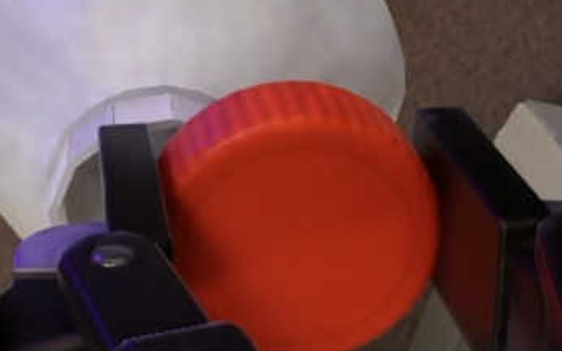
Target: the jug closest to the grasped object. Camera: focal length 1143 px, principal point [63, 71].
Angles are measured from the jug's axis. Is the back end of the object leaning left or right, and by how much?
Right, 2°

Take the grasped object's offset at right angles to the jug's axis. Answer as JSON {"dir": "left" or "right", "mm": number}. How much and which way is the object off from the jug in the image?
{"dir": "right", "mm": 18}

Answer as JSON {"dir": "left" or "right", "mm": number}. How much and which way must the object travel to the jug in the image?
{"dir": "left", "mm": 18}

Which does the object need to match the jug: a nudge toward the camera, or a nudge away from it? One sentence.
It needs a nudge away from the camera.

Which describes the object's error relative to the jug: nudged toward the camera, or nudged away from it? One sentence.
It's nudged toward the camera.
